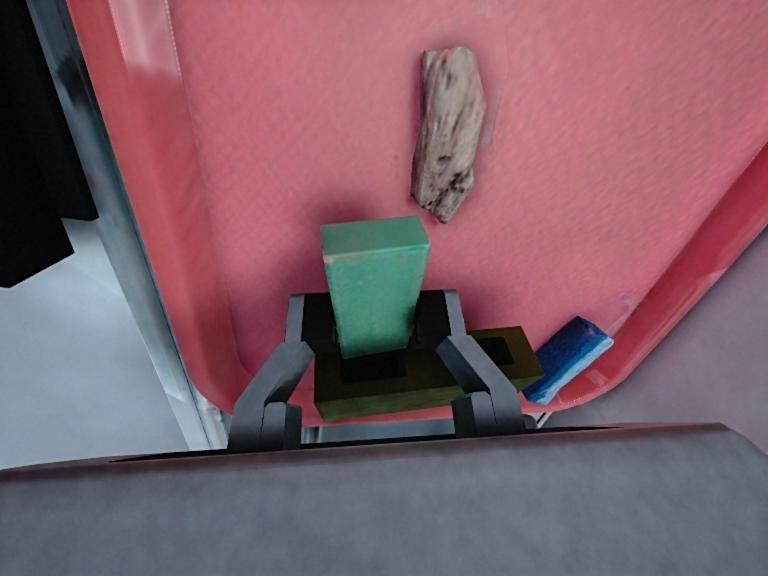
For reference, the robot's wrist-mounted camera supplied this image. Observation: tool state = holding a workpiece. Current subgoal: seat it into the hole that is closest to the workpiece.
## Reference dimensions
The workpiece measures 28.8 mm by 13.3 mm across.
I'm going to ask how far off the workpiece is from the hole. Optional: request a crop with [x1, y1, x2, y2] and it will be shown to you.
[240, 180, 500, 440]
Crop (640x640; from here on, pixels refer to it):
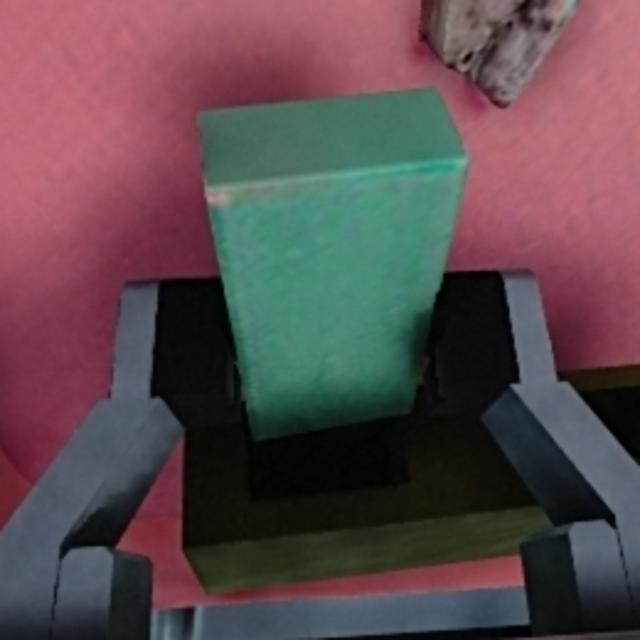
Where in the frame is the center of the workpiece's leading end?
(327, 395)
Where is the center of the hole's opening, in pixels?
(324, 453)
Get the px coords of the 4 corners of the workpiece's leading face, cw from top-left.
(244, 376), (394, 352), (412, 414), (253, 443)
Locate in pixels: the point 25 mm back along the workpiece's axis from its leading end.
(328, 319)
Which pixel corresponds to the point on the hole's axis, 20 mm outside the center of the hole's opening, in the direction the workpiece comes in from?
(328, 406)
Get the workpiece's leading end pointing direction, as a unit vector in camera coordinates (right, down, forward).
[-0.04, 0.62, 0.78]
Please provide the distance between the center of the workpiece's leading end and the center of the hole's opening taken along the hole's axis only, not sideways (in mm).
6.6
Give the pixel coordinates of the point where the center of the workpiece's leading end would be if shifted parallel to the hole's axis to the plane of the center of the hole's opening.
(326, 410)
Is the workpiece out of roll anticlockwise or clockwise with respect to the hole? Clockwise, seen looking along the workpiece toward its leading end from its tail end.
Anticlockwise
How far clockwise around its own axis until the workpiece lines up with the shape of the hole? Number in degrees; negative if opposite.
+4
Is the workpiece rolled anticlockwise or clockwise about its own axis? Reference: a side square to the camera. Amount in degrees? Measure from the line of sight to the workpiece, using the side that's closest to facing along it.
11° anticlockwise
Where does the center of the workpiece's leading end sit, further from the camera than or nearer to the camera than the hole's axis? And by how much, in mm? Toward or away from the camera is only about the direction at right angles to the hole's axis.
8.4 mm further
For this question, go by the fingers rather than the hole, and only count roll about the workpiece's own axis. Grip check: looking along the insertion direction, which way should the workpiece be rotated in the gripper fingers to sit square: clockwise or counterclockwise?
Clockwise
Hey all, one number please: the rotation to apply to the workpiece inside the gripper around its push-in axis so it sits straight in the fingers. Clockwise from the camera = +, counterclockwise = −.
8°
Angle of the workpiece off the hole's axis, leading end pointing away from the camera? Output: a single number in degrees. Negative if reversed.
-1
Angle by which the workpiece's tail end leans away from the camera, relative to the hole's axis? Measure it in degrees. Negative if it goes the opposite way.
+1
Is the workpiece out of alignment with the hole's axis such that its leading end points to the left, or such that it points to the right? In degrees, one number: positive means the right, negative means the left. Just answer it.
+1
